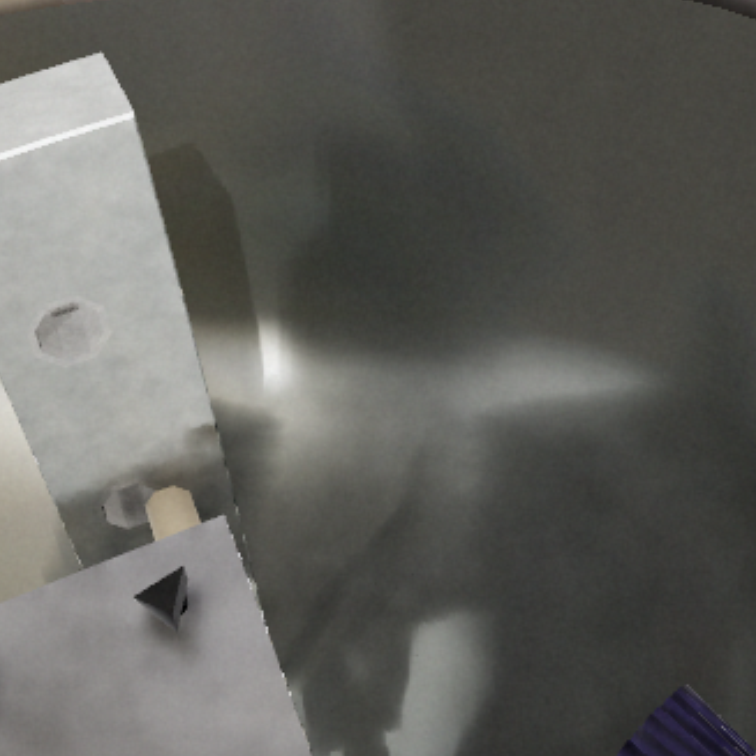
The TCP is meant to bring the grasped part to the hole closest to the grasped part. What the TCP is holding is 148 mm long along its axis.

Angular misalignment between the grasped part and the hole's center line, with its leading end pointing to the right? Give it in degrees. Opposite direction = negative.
0
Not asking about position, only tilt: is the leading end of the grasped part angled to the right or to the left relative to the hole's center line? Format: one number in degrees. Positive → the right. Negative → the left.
0
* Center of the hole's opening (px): x=131, y=506
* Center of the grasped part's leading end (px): x=169, y=505
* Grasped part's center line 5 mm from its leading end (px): x=174, y=520
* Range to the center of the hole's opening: 23.6 cm
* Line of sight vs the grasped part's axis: 44°
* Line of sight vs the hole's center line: 44°
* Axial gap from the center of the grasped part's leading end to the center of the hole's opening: 5.2 mm
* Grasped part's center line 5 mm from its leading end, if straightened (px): x=174, y=520
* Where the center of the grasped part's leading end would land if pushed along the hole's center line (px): x=164, y=489
